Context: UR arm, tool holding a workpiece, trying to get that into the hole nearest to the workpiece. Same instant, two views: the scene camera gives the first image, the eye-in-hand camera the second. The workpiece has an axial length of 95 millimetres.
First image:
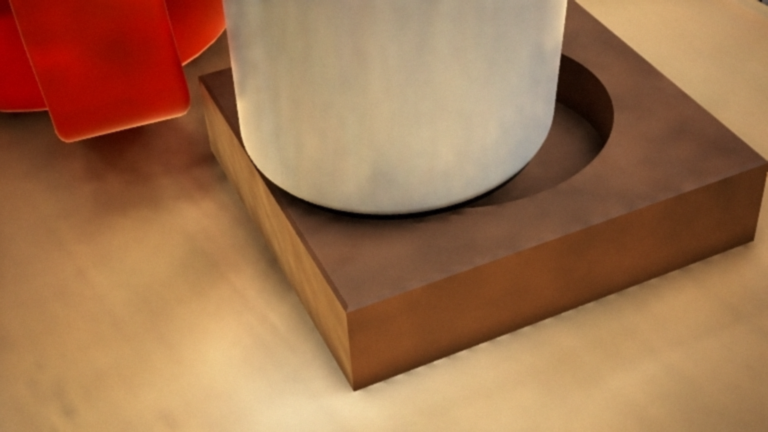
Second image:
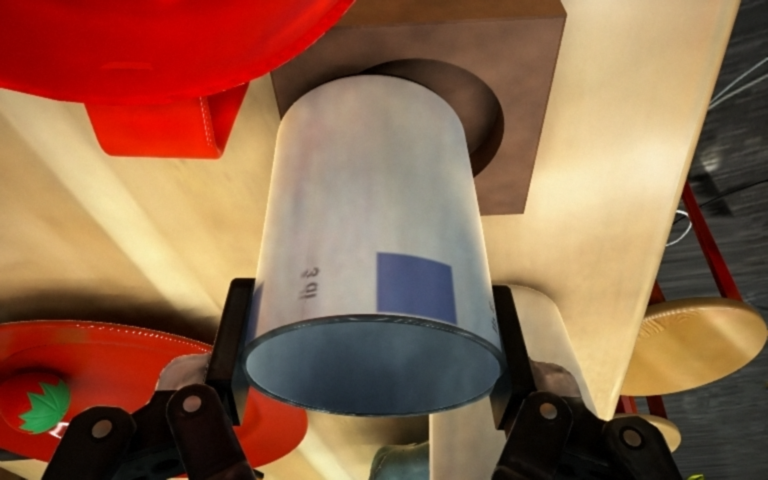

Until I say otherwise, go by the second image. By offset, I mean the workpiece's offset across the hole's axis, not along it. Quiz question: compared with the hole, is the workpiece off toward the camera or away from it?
Toward it
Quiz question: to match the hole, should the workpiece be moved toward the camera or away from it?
Away from it
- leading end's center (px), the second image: (371, 141)
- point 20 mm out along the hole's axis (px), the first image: (458, 39)
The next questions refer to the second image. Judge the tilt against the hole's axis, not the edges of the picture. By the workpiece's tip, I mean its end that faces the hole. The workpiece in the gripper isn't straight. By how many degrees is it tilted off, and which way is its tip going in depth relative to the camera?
4°, tip toward the camera
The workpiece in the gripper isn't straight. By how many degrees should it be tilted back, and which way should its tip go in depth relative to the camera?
4°, tip away from the camera
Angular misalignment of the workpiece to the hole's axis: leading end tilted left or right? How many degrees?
right, 1°
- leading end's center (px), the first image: (397, 121)
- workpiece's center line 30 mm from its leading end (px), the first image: (394, 9)
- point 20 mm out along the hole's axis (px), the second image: (413, 172)
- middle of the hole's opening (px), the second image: (410, 137)
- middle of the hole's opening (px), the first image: (459, 114)
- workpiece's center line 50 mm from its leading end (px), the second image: (371, 248)
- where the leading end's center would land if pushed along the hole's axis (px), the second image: (371, 137)
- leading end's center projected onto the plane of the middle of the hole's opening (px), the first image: (397, 131)
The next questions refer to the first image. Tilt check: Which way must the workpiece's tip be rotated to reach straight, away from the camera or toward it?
The tip must be rotated 4° toward the camera.
